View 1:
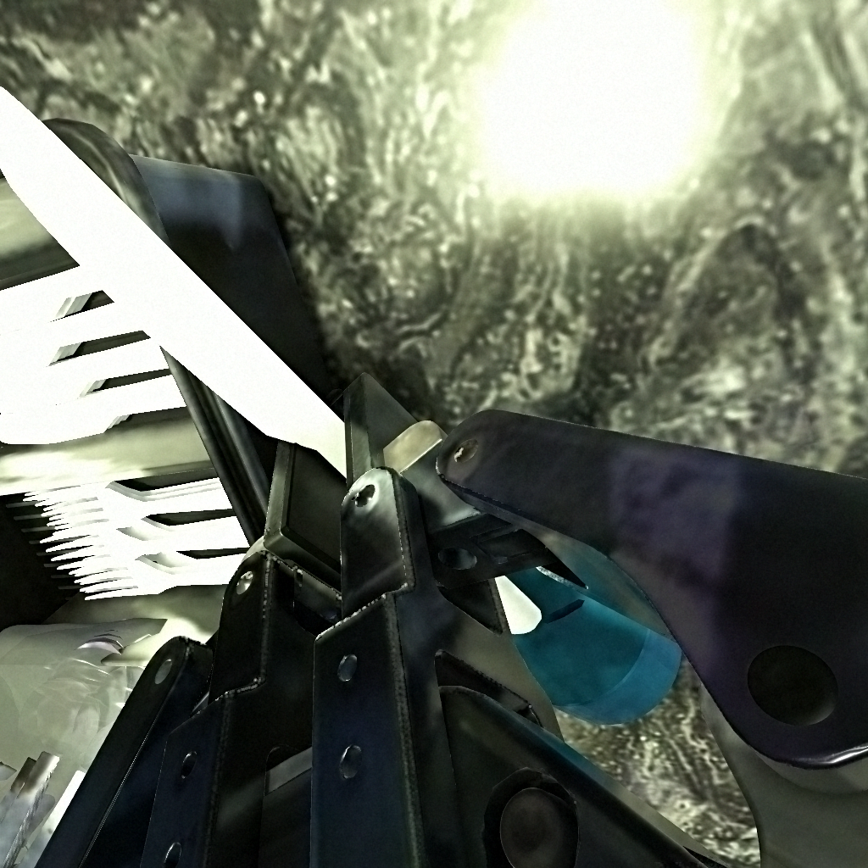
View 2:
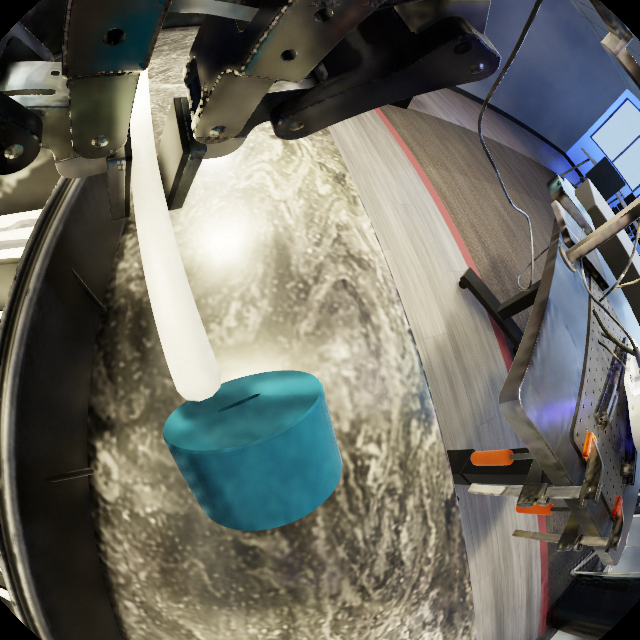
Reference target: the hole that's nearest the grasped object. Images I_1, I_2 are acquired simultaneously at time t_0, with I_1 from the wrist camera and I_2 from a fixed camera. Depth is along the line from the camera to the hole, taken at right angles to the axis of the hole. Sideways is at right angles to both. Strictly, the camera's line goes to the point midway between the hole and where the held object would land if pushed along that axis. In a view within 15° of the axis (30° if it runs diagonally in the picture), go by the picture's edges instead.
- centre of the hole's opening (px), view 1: (563, 612)
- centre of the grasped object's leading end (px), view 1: (530, 629)
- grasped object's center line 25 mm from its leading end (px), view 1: (475, 579)
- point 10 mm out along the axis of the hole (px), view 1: (547, 600)
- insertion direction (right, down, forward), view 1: [0.59, 0.52, 0.62]
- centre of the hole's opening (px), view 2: (239, 402)
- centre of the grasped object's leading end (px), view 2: (206, 398)
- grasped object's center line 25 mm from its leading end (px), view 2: (172, 308)
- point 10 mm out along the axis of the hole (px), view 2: (228, 370)
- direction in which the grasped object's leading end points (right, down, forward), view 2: [0.37, 0.93, -0.02]
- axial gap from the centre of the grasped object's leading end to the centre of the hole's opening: 0.57 cm
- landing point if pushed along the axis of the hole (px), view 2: (213, 417)
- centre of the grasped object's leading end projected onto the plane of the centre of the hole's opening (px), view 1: (539, 635)
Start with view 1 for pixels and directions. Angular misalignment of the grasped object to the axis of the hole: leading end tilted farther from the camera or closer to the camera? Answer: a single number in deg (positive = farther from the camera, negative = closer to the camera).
-12.6
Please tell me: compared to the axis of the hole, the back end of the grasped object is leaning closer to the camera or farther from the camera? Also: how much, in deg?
12.6 degrees farther
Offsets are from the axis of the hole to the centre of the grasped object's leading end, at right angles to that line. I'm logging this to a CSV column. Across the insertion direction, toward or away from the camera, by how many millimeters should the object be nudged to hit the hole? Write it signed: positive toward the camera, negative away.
2.8
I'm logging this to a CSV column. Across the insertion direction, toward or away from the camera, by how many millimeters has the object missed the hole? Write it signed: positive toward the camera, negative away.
-2.8
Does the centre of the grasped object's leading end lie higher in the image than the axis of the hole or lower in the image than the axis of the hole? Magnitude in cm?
0.89 cm lower
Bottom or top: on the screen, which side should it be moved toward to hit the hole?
top
